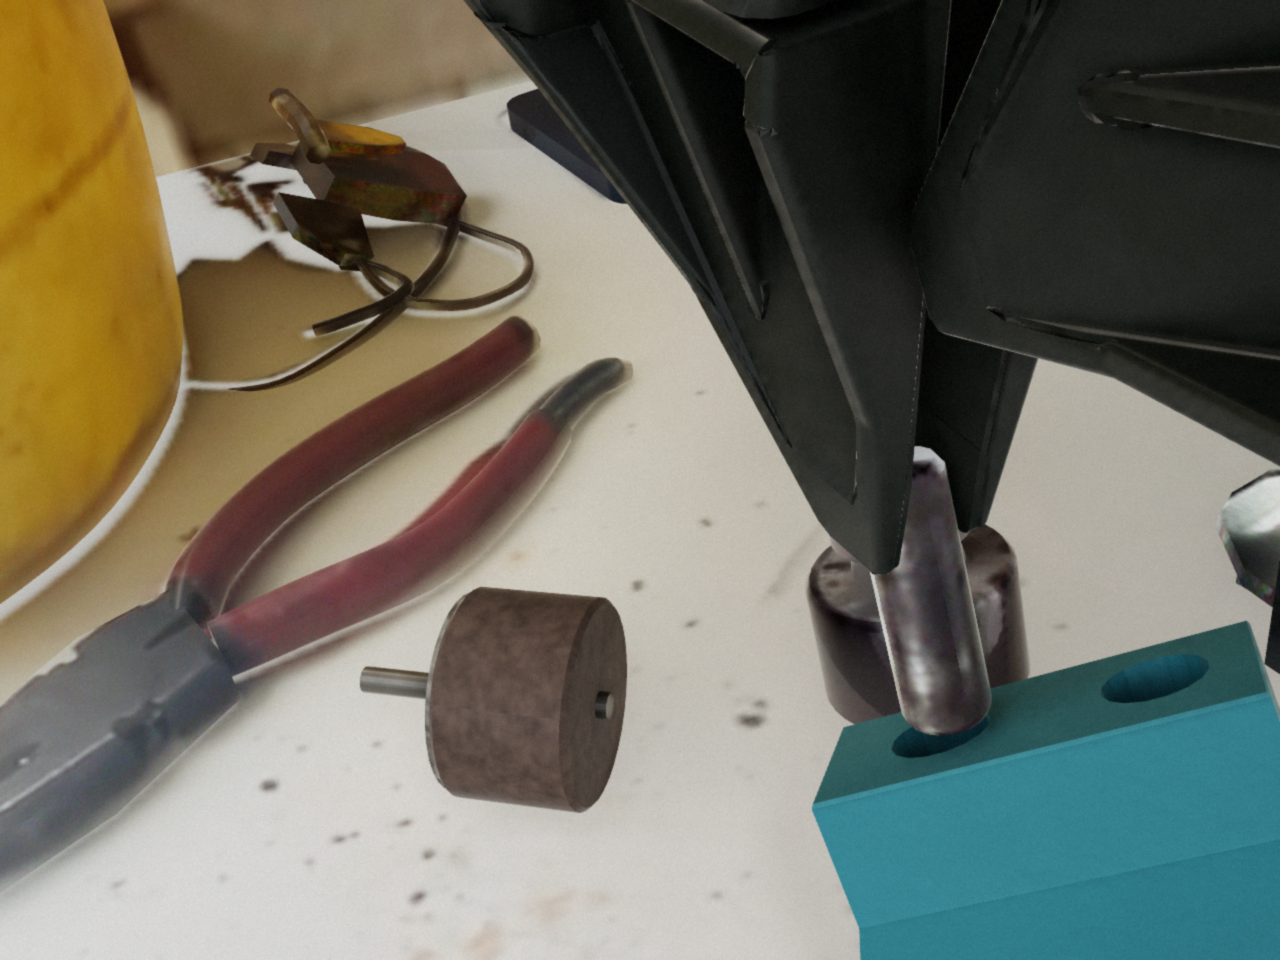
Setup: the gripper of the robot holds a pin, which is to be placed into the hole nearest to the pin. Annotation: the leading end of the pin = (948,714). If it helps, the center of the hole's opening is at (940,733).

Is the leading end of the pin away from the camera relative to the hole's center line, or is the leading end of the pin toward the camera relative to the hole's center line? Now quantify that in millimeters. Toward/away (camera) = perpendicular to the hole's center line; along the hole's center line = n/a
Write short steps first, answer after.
Leading end at (948,714), hole at (940,733)
Gap along the axis ≈ 2.6 mm
Pushed straight in, it lands at (955,732)
Its miss has a component of 3.8 px toward the camera
Scale that way ≈ 2.63 px/mm
Offset = 3.8 / 2.63 = 1.4 mm
Final answer: Toward, 1.4 mm
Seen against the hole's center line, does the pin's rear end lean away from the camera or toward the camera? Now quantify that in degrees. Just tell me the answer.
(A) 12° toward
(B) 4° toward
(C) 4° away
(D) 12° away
A
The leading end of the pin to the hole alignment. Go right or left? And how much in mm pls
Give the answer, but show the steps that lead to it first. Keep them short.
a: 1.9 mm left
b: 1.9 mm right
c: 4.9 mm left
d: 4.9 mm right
Leading end at (948,714), hole at (940,733)
Gap along the axis ≈ 2.6 mm
Pushed straight in, it lands at (955,732)
Its miss has a component of 14.4 px right
Scale that way ≈ 7.4 px/mm
Offset = 14.4 / 7.4 = 1.9 mm
Final answer: a
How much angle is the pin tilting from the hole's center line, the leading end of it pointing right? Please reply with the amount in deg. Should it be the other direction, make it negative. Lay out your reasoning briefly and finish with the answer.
Leading end at (948,714)
20 mm back along its center line: (920,584)
If it were straight, that would be at (897,580)
The difference has a component of 19.9 px right
At about 7.63 px/mm, that's 19.9 / 7.63 = 2.6 mm
Its rear end leans asin(2.6 / 20) = 7° that way, so its leading end points left
Final answer: -7
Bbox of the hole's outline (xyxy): [891, 709, 990, 758]
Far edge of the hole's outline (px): (934,716)
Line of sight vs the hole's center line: 70°
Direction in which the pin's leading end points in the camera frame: [0.25, 0.91, 0.34]
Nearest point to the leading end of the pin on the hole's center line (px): (933,715)
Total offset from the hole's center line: 2.4 mm
